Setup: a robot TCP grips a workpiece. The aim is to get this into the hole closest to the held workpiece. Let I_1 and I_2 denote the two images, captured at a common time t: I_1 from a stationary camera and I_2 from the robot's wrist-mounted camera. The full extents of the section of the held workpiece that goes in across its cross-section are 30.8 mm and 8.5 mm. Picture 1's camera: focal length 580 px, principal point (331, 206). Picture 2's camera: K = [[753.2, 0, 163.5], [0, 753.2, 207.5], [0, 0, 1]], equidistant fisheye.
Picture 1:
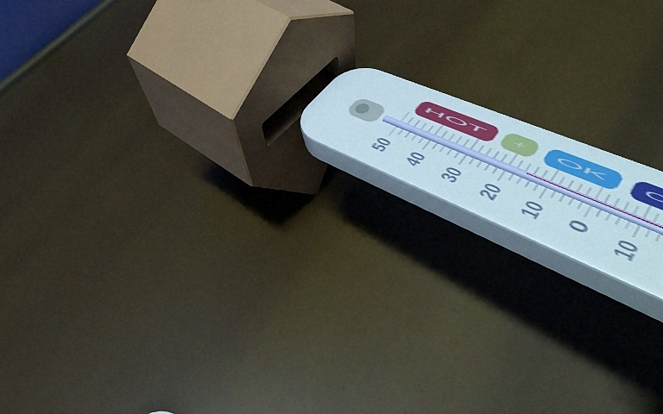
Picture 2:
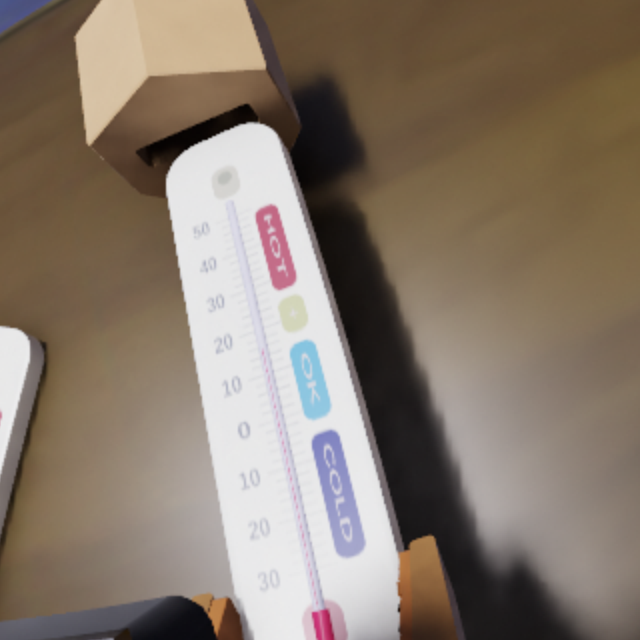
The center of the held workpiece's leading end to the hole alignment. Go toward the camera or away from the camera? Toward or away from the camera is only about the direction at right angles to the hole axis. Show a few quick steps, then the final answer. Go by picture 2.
Picture 2: leading end at (220, 144), hole at (197, 136)
Picture 1: leading end at (322, 102), hole at (302, 100)
Let g be the gap along the axis, d the offset away from picture 2's camera, and s the offset to the right in picture 2
s ≈ 5.2 mm
In picture 2 it looks 3.2 mm out along the axis: 0.8 g + 0.6 d - 0.01 s = 3.2
In picture 1 it looks -2.2 mm across the axis (down is positive): 0.76 d - 0.65 s = -2.2
Solving: g = 2.9 mm, d = 1.6 mm
Answer: toward
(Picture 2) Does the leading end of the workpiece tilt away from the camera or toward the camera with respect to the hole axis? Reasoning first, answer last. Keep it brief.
If it were straight, the workpiece would be seen about 54° from end-on
It's seen about 47° from end-on
Its tail end leans 54 - 47 = 7° toward the camera, so its leading end points away from the camera
Answer: away
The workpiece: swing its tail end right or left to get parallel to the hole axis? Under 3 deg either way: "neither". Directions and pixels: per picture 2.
neither
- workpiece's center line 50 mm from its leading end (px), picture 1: (482, 168)
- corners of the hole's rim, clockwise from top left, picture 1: (261, 124), (337, 54), (339, 79), (266, 147)
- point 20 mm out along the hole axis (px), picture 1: (360, 133)
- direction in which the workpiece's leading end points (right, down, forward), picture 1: [-0.78, -0.41, 0.47]
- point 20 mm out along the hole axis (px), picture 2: (212, 202)
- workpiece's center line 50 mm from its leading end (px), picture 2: (261, 311)
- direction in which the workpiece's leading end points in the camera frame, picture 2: [-0.13, -0.76, 0.63]
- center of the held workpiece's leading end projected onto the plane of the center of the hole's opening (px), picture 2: (218, 135)
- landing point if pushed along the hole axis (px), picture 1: (314, 98)
